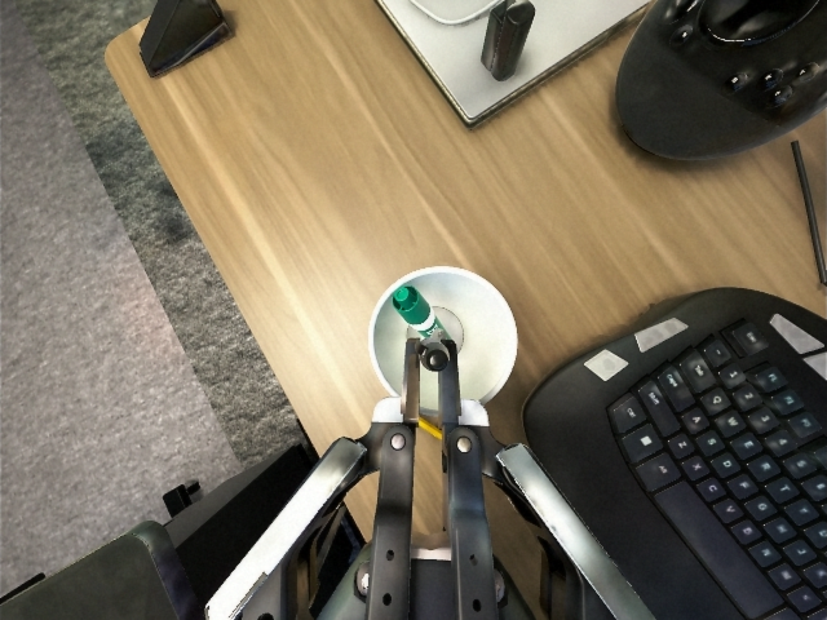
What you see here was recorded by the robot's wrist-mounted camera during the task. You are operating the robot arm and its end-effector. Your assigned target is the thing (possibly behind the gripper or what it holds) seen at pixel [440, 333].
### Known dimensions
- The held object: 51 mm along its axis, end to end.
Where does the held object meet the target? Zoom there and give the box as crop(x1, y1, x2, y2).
crop(370, 280, 500, 410)
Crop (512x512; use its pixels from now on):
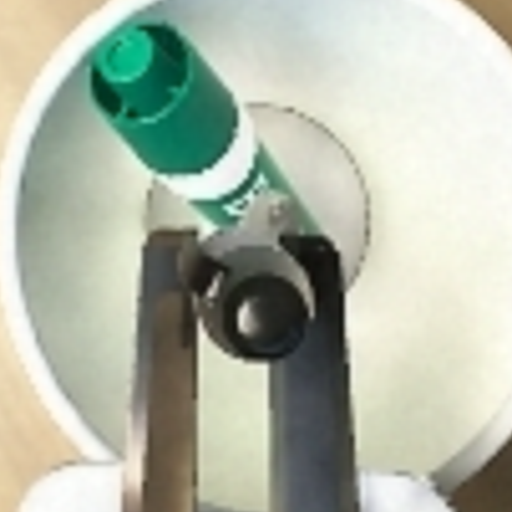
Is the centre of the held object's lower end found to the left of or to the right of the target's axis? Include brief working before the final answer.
Leading end at (235, 273), target at (277, 210)
Gap along the axis ≈ 23.8 mm
Pushed straight on, it lands at (233, 260)
Its miss has a component of 44.3 px left
Scale that way ≈ 6.47 px/mm
Offset = 44.3 / 6.47 = 6.8 mm
Answer: Left
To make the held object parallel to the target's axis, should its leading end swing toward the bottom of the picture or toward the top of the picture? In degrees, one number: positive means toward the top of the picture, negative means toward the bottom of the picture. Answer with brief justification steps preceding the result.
Leading end at (235, 273)
50 mm back along its center line: (264, 317)
If it were straight, that would be at (242, 324)
The difference has a component of 7.2 px toward the top of the picture
At about 12.59 px/mm, that's 7.2 / 12.59 = 0.6 mm
Its rear end leans asin(0.6 / 50) = 1° that way, so its leading end points toward the bottom of the picture
Answer: 1
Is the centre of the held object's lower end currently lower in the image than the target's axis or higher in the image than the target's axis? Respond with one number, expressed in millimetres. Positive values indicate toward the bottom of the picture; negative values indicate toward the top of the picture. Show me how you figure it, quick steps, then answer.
Leading end at (235, 273), target at (277, 210)
Gap along the axis ≈ 23.8 mm
Pushed straight on, it lands at (233, 260)
Its miss has a component of 50.8 px toward the bottom of the picture
Scale that way ≈ 6.55 px/mm
Offset = 50.8 / 6.55 = 7.8 mm
Answer: 7.8
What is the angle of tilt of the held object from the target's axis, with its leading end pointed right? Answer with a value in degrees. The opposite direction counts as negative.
-2
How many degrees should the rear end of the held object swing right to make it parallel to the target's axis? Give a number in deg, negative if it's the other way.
-2
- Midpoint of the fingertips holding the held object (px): (234, 260)
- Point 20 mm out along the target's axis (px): (285, 213)
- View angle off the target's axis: 3°
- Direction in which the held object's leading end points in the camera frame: [0.02, 0.08, 1.00]
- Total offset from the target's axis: 10.3 mm
